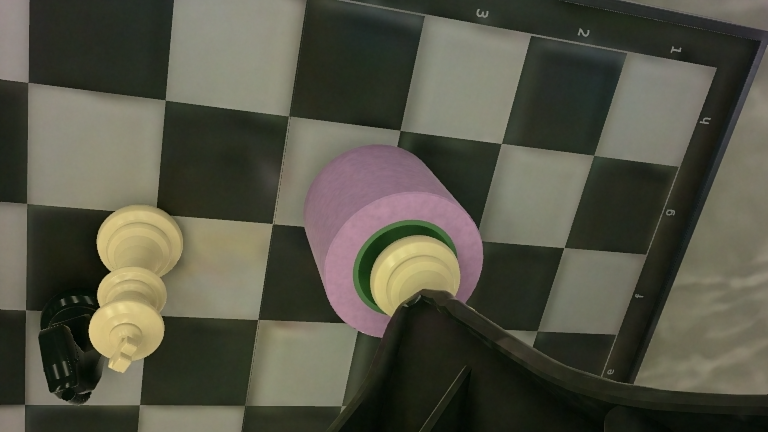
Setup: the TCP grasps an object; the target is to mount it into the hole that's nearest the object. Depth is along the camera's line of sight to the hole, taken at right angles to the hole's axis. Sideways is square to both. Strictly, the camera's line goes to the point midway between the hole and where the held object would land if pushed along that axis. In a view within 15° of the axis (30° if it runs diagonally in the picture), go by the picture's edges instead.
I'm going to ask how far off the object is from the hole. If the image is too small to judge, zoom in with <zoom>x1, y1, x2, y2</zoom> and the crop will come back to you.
<zoom>310, 170, 490, 350</zoom>
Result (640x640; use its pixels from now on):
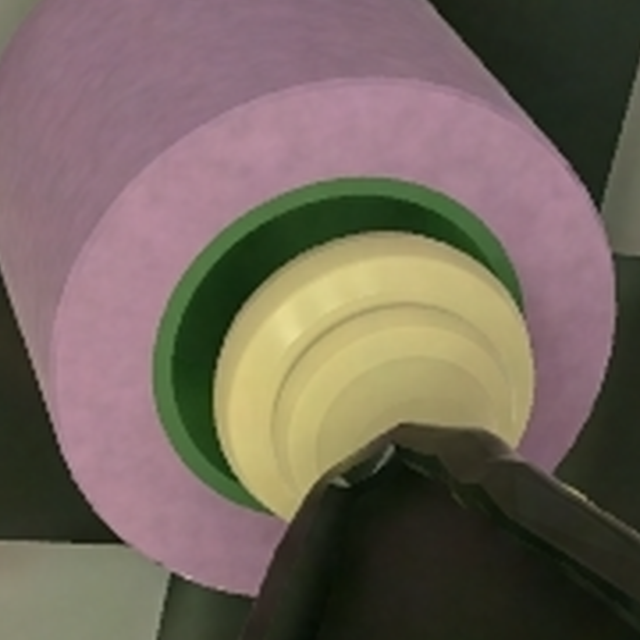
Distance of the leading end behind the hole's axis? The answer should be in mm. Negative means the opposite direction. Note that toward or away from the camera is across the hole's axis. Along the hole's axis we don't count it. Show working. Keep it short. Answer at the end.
Leading end at (367, 375), hole at (341, 353)
Gap along the axis ≈ 1.1 mm
Pushed straight in, it lands at (363, 368)
Its miss has a component of 24.4 px away from the viewer
Scale that way ≈ 10.8 px/mm
Offset = 24.4 / 10.8 = 2.3 mm
Answer: 2.3
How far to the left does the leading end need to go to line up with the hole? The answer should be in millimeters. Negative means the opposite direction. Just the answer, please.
0.9
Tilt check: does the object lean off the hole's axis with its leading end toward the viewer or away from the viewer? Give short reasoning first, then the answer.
If it were straight, the object would be seen about 33° from end-on
It's seen about 30° from end-on
Its rear end leans 33 - 30 = 3° toward the viewer, so its leading end points away from the viewer
Answer: Away
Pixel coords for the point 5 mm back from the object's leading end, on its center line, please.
(384, 403)
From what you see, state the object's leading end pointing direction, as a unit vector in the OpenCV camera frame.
[-0.22, -0.36, 0.91]
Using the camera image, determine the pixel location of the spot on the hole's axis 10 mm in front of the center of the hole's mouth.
(377, 416)
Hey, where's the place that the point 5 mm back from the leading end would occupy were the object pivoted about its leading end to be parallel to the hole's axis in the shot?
(385, 406)
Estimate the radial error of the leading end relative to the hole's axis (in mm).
2.4 mm
